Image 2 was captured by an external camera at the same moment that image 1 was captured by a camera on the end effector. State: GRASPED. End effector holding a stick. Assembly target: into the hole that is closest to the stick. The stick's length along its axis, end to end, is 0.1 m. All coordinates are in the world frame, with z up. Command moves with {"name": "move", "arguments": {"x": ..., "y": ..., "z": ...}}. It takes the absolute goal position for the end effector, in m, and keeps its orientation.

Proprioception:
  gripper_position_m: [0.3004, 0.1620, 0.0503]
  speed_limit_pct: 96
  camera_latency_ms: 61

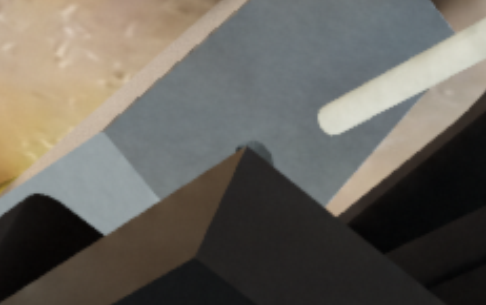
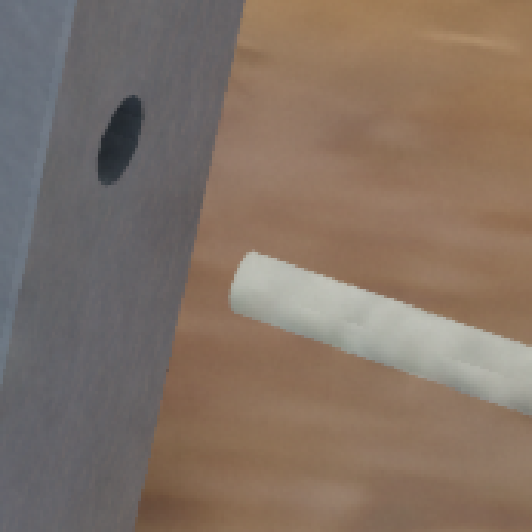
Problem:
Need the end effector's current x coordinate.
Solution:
0.3004
